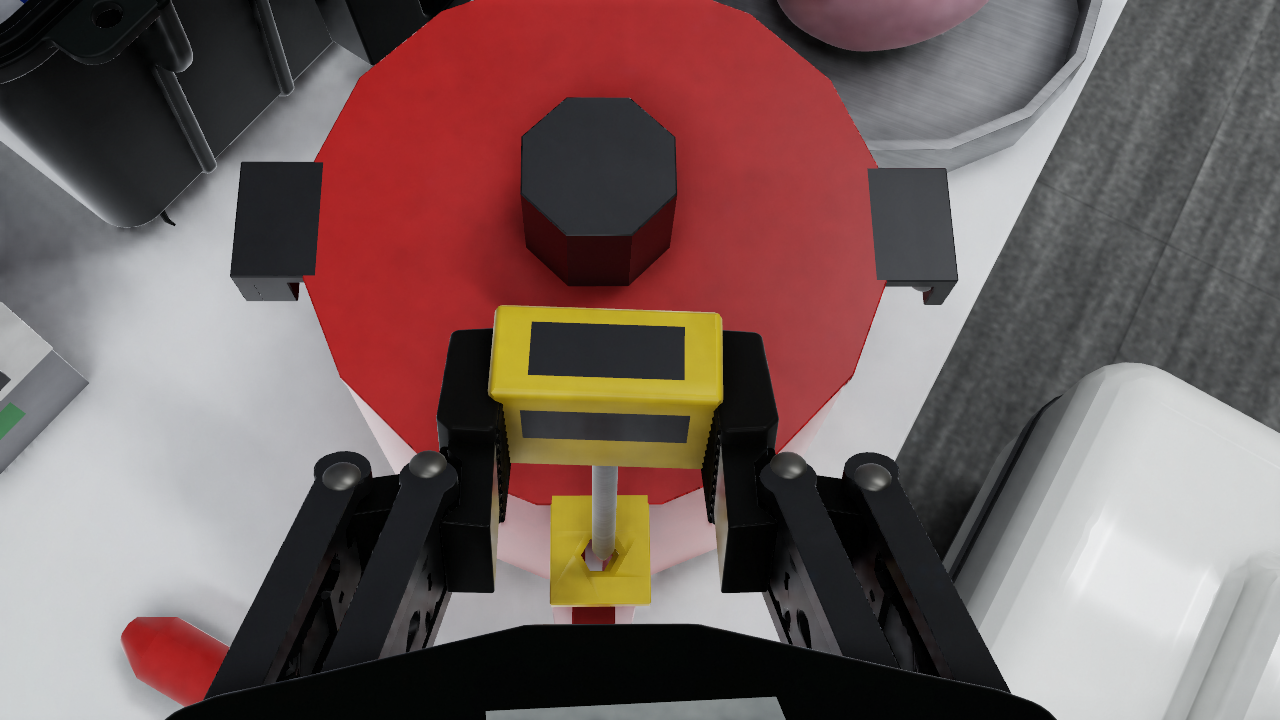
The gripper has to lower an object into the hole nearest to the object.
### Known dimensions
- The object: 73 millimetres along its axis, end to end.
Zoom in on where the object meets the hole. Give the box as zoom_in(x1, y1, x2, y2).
zoom_in(540, 480, 680, 620)
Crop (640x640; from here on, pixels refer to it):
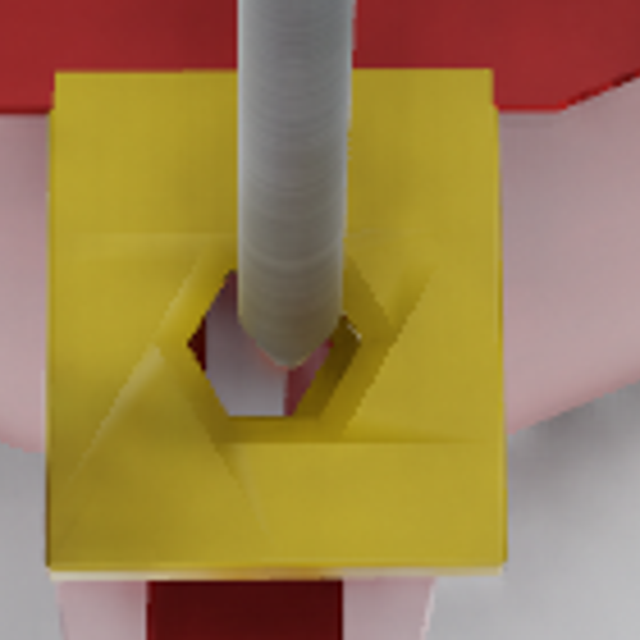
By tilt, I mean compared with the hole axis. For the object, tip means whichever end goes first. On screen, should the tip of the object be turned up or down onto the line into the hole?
up
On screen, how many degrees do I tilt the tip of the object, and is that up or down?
10.1°, up
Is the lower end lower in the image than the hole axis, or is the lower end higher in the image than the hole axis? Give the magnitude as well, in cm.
Lower, 0.09 cm
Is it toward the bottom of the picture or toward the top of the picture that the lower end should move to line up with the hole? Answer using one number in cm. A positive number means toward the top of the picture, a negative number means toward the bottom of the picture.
+0.09
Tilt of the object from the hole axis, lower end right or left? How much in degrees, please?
Right, 0.3°
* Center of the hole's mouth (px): [274, 337]
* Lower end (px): [288, 352]
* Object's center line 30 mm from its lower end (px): [295, 35]
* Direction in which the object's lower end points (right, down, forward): [-0.03, 0.50, 0.87]
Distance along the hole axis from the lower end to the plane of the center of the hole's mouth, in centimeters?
Can't tell exactly from nearly end-on: roughly 0.00 to 1.20 cm. A look from the side would help.
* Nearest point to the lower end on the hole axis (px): [274, 329]
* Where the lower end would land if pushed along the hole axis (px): [288, 359]
